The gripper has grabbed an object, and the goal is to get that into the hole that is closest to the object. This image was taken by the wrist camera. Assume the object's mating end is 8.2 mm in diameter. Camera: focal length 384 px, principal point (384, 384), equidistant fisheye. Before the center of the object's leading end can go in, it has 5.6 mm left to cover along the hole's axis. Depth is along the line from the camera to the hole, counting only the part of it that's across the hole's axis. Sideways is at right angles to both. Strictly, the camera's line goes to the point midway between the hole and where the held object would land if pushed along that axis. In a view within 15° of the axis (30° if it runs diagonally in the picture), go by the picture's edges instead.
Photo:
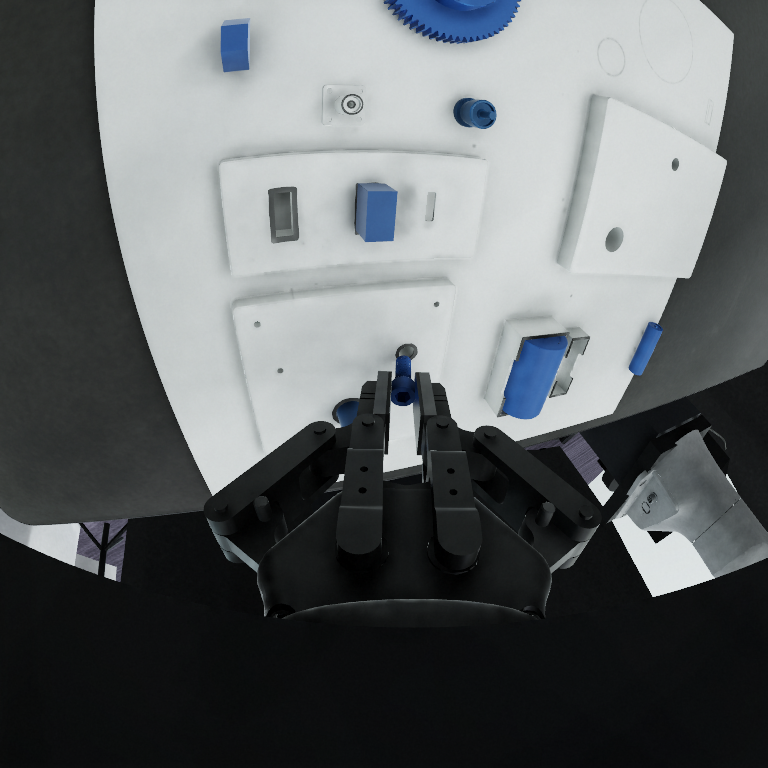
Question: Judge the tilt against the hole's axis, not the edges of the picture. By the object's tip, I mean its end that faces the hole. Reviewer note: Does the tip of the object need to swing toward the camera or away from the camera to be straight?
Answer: The tip needs to swing 9° toward the camera.
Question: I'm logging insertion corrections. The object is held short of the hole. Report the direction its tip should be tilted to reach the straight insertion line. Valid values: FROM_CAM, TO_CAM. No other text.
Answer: TO_CAM
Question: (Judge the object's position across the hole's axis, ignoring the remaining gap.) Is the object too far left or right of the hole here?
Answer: left
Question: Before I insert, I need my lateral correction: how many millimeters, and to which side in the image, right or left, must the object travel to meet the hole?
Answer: 3.7 mm, right
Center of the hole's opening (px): (406, 352)
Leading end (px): (403, 360)
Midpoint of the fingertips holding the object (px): (402, 395)
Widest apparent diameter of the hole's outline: 16 px
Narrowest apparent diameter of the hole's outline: 12 px
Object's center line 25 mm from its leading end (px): (402, 392)
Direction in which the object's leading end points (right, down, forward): [0.05, -0.65, 0.76]
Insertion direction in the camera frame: [-0.29, -0.63, 0.72]
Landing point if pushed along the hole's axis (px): (400, 354)
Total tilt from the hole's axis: 20 deg
